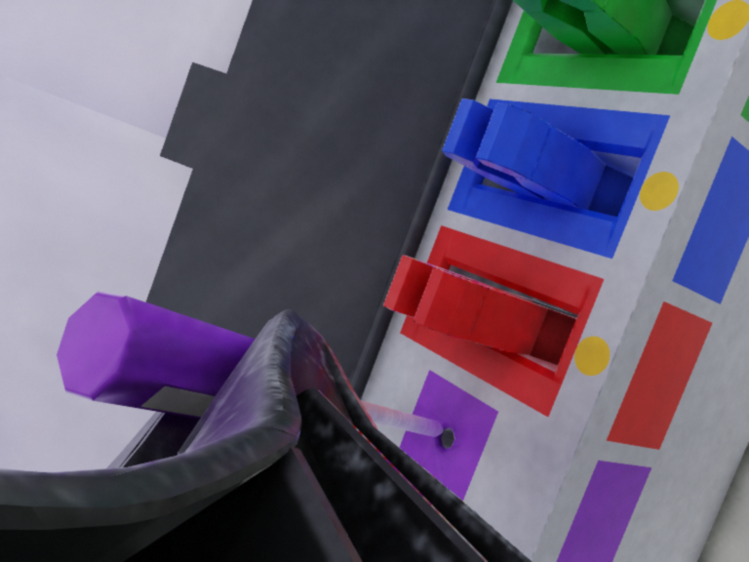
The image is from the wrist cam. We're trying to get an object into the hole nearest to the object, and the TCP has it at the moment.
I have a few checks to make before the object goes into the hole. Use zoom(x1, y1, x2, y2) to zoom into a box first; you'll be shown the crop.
zoom(370, 360, 500, 490)
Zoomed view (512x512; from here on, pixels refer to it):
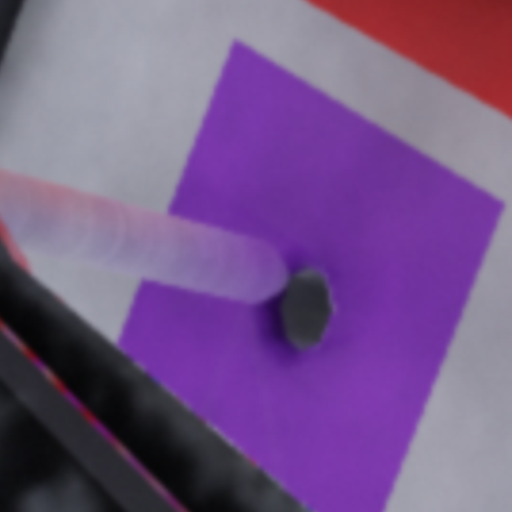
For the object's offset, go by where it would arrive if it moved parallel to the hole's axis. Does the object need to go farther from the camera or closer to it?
Farther from the camera, by 1.9 mm.
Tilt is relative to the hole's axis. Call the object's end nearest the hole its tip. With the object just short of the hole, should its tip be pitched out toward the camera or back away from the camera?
Out toward the camera
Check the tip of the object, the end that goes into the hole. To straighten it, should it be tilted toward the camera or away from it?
Toward the camera
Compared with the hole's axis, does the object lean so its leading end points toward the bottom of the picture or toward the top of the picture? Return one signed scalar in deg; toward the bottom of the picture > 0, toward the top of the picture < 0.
2
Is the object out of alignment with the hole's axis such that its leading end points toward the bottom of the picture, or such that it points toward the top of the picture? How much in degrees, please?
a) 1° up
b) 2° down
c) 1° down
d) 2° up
b
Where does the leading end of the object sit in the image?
(274,276)
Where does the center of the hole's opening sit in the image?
(287,306)
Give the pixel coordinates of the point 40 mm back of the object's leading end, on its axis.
(36,216)
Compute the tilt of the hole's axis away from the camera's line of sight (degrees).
44°
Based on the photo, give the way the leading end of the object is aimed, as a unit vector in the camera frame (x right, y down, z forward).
[0.49, 0.28, 0.82]
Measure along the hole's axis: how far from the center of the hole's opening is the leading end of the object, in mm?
3.9 mm
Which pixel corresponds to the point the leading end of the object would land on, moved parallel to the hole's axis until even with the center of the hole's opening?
(307,281)
